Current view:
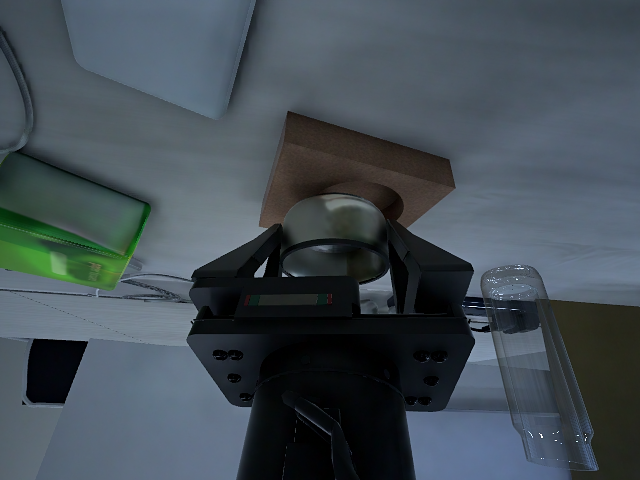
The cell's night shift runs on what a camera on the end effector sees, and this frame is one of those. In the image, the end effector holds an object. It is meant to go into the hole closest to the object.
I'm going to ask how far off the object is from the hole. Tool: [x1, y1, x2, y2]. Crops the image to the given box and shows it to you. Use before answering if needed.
[170, 60, 440, 330]
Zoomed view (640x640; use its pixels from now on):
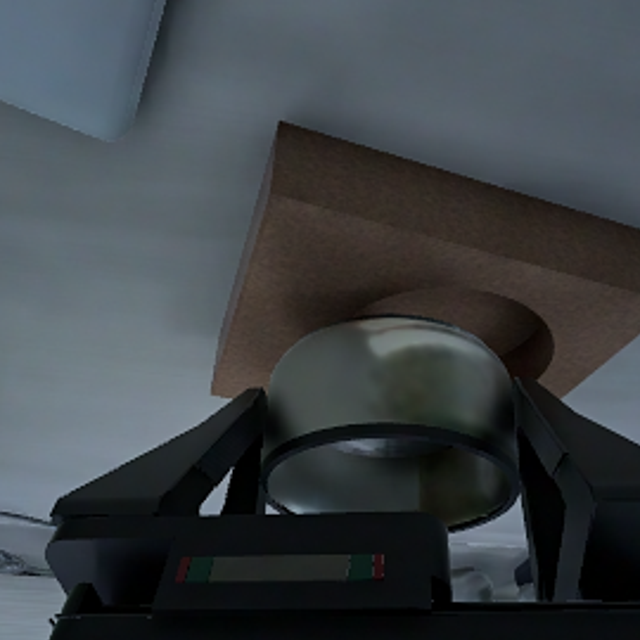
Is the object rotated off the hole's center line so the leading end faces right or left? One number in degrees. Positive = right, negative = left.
0
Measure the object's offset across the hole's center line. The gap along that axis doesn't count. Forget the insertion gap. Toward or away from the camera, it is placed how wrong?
Too much toward the camera
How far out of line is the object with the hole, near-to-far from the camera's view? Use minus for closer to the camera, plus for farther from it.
-14 mm
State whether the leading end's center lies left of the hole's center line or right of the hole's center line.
Left
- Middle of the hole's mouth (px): (440, 358)
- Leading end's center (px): (389, 376)
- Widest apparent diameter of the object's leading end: 215 px
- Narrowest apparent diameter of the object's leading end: 118 px
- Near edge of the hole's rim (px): (443, 287)
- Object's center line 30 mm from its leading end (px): (388, 467)
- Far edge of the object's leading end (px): (393, 428)
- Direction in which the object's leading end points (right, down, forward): [0.04, -0.88, 0.48]
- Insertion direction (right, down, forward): [0.03, -0.88, 0.46]
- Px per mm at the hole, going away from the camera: 1.7
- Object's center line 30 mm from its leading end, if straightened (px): (388, 468)
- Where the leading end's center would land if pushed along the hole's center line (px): (390, 335)
